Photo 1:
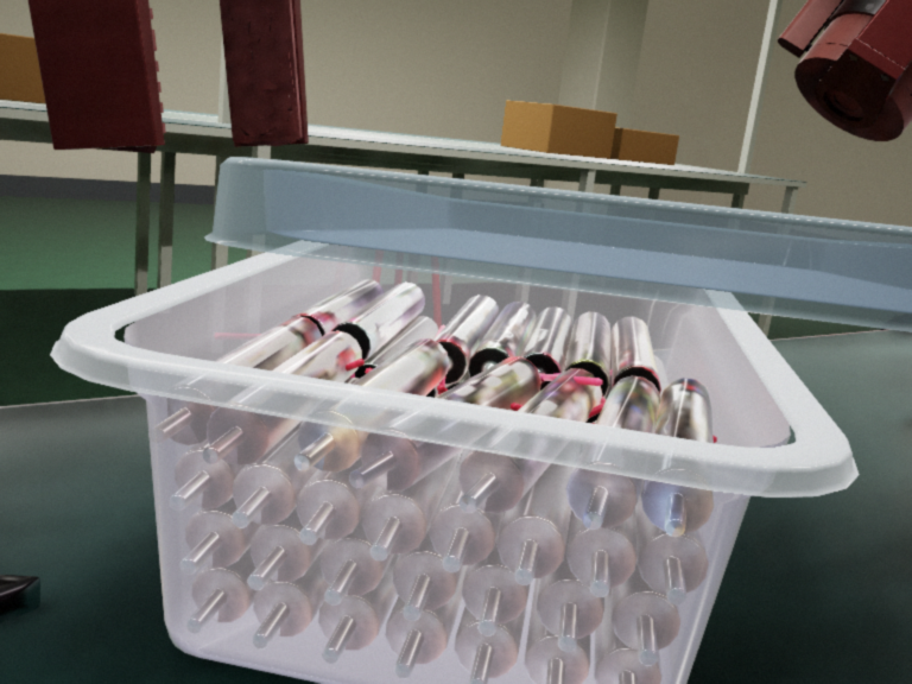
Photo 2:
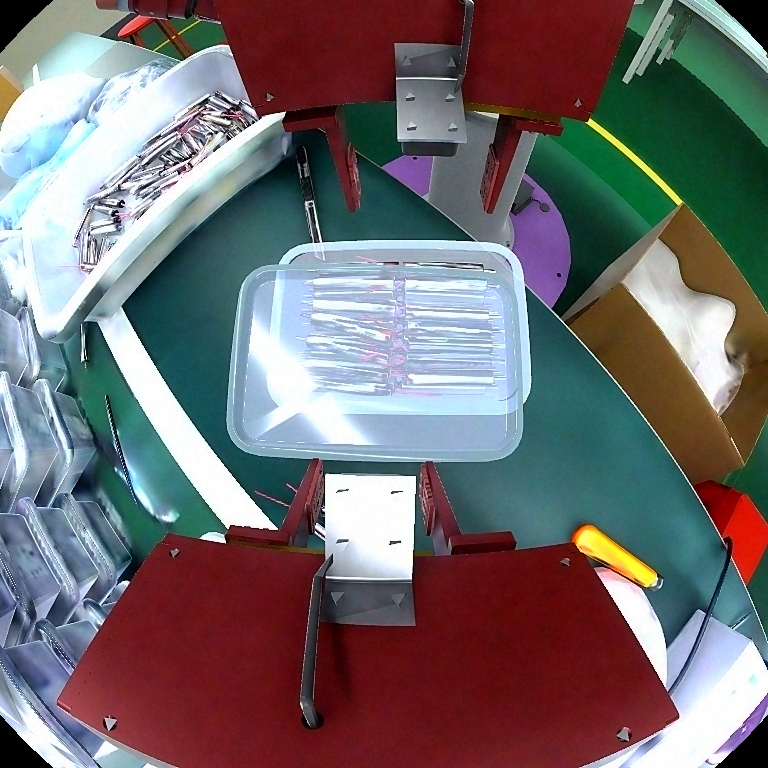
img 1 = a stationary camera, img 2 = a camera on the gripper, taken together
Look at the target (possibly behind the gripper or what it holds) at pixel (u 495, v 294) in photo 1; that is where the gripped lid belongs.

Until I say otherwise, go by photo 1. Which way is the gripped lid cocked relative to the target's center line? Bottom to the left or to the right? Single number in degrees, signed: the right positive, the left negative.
1
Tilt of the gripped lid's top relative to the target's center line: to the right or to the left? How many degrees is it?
left, 1°
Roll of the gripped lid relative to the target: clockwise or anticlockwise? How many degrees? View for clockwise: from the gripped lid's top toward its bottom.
0°
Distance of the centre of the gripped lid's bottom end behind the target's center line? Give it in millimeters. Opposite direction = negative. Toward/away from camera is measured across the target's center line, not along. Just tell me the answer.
-13
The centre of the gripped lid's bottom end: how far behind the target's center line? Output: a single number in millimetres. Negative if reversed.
-13
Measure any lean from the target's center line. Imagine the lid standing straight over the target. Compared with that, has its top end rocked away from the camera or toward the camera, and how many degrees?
Away from the camera, 6 degrees.
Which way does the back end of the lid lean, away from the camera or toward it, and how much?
Away from the camera, 6 degrees.
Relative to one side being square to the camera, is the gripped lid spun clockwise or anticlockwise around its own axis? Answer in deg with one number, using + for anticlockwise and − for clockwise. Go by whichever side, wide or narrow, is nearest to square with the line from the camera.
3
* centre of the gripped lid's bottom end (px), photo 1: (637, 265)
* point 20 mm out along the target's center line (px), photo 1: (507, 206)
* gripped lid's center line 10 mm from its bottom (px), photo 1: (644, 217)
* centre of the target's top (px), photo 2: (398, 319)
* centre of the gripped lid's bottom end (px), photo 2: (376, 360)
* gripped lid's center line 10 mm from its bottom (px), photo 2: (377, 356)
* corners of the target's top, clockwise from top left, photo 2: (279, 245), (519, 243), (532, 412), (264, 409)
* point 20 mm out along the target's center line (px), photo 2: (397, 309)
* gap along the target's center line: 13 mm
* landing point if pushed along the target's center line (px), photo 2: (378, 363)
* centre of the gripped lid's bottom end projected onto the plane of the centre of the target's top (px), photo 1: (627, 324)
